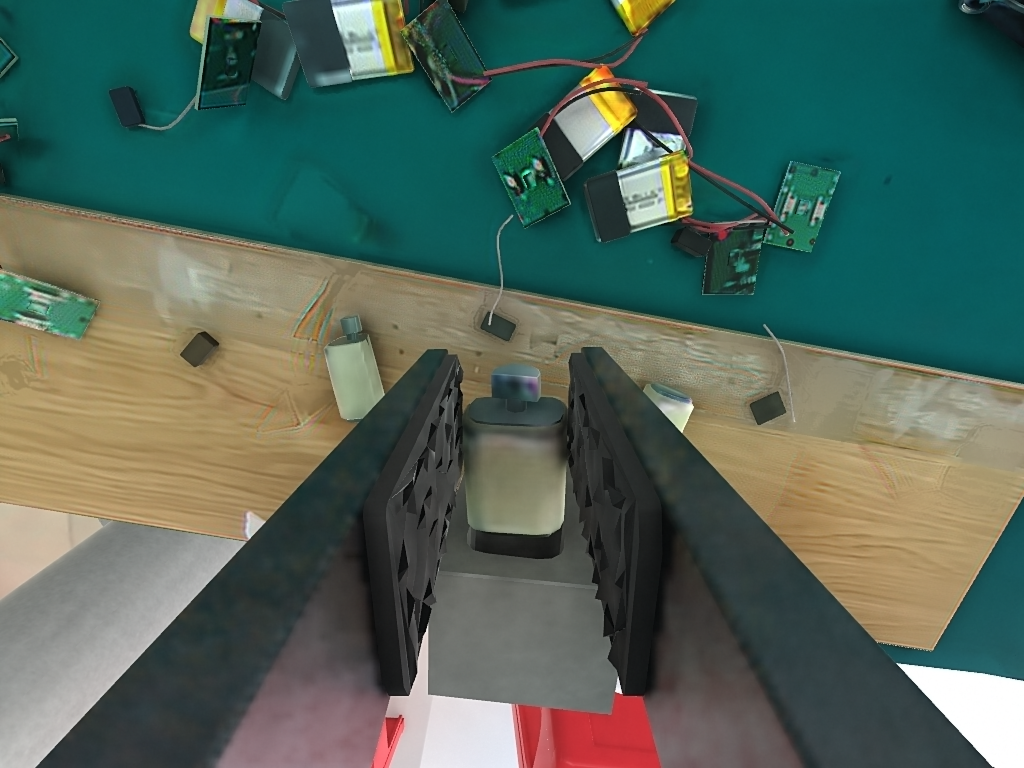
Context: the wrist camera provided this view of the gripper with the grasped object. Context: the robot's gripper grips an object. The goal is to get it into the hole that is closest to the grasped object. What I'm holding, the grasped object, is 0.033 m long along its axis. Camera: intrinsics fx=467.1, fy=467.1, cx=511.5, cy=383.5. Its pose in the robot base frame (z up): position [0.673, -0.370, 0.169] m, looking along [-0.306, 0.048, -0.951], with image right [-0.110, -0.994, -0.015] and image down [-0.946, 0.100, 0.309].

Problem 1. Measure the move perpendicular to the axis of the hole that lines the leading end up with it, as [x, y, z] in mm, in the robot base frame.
[-0.1, -0.4, -2.1]
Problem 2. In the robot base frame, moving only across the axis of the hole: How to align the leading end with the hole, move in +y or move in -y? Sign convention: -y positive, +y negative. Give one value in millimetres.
0
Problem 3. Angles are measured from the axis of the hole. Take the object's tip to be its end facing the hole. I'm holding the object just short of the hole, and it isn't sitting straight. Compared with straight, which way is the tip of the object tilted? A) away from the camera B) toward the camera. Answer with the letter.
A
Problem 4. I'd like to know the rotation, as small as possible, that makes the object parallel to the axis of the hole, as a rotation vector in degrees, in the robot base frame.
[1, 6, -4]
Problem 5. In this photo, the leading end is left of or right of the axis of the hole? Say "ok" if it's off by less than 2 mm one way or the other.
ok
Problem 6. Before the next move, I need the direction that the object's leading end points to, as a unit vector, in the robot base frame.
[-0.99, 0.10, -0.10]
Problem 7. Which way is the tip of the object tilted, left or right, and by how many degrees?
Right, 4 degrees
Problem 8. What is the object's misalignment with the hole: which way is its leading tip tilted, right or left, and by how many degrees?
Right, 4 degrees
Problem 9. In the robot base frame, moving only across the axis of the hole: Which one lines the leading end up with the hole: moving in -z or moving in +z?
-z
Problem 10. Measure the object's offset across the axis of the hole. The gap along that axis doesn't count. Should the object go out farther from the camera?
Yes
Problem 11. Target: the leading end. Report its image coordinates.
(516, 519)
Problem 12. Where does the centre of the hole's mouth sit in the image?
(516, 535)
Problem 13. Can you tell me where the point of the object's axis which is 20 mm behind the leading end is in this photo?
(515, 437)
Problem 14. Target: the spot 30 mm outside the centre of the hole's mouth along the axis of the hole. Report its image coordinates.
(526, 408)
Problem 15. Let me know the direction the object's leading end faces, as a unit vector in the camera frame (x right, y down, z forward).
[0.01, 0.92, 0.40]
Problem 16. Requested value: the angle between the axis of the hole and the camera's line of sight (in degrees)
54
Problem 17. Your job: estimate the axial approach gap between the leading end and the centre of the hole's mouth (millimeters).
5
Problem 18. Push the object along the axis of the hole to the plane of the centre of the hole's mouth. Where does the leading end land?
(514, 541)
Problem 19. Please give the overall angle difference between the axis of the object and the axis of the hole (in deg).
7
